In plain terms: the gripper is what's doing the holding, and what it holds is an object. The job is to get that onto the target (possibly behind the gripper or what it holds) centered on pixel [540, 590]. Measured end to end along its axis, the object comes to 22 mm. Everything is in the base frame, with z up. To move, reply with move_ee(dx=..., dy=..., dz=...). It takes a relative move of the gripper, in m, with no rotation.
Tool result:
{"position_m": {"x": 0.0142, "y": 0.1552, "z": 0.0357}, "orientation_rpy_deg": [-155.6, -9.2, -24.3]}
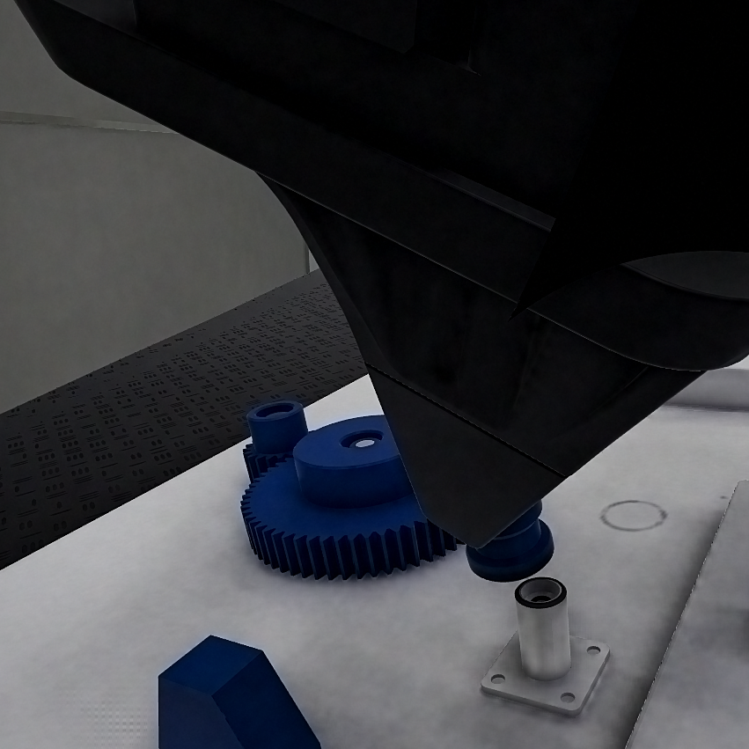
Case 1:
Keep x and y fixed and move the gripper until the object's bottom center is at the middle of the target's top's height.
move_ee(dx=0.0000, dy=0.0000, dz=-0.0027)

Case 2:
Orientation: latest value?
[-155.6, -9.2, -24.3]
